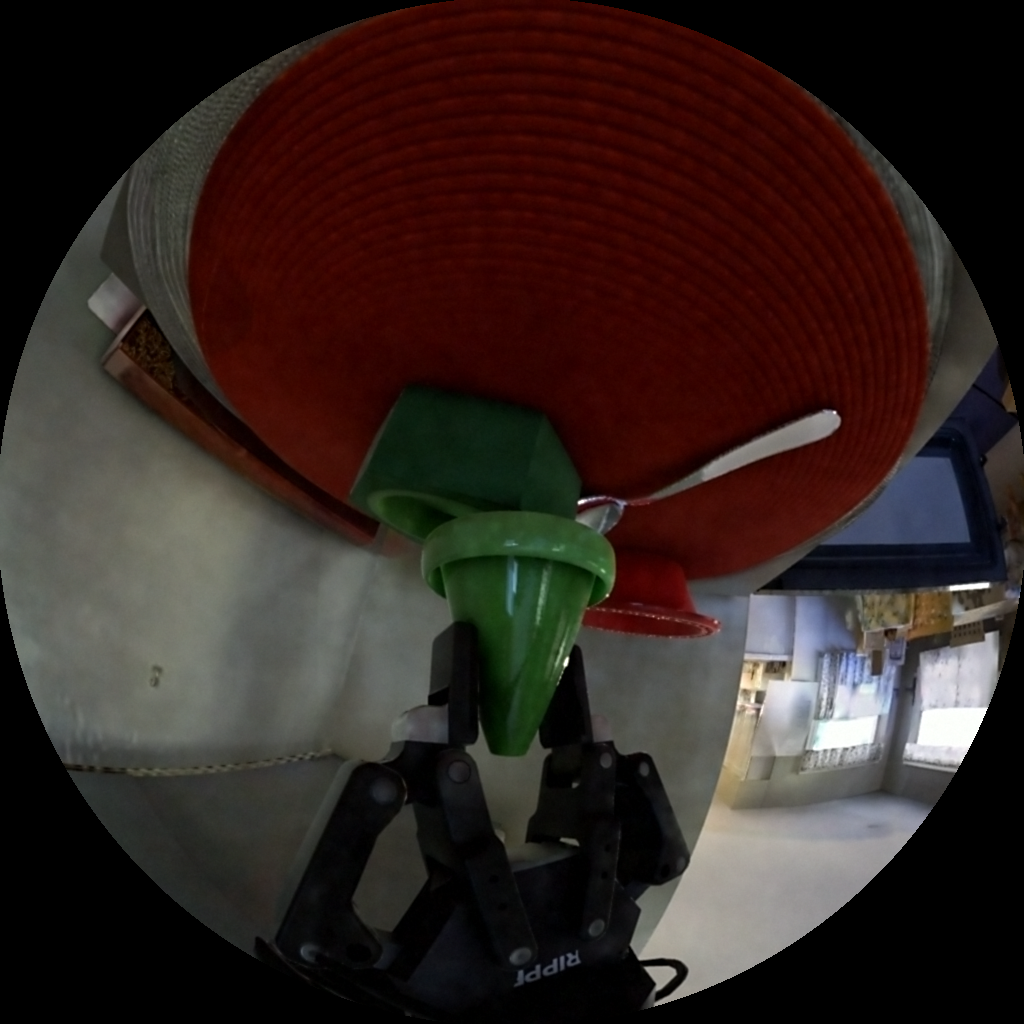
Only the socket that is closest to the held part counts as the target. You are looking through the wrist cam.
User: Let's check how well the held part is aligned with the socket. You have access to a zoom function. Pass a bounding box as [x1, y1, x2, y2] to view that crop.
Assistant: [310, 290, 910, 890]
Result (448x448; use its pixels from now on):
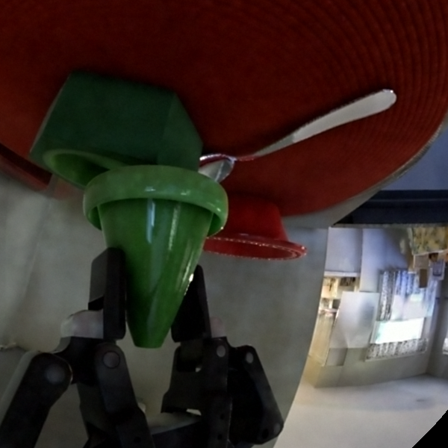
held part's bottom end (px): [155, 200]
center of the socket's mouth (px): [105, 180]
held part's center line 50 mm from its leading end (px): [150, 303]
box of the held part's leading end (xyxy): [85, 163, 227, 223]
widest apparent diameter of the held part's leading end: 142 px
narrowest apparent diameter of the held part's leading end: 60 px
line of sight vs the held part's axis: 66°
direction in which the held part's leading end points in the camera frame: [0.05, -0.85, 0.52]
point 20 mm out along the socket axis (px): [95, 211]
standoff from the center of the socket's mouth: 11 mm
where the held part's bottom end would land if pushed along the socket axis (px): [160, 180]

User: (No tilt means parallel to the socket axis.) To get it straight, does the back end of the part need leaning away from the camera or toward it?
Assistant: Away from the camera

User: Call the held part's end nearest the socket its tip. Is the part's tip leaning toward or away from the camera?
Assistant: It's leaning away from the camera.

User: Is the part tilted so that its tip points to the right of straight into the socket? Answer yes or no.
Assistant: no

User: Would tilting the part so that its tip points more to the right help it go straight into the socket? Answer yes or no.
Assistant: yes

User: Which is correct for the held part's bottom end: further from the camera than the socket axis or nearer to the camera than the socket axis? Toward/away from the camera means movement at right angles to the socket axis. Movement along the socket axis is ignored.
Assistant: nearer

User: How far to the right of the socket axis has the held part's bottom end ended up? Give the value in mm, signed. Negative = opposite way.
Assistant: +30

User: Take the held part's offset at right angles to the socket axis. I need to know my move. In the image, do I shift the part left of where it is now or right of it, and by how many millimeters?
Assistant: Left of it, 30 mm
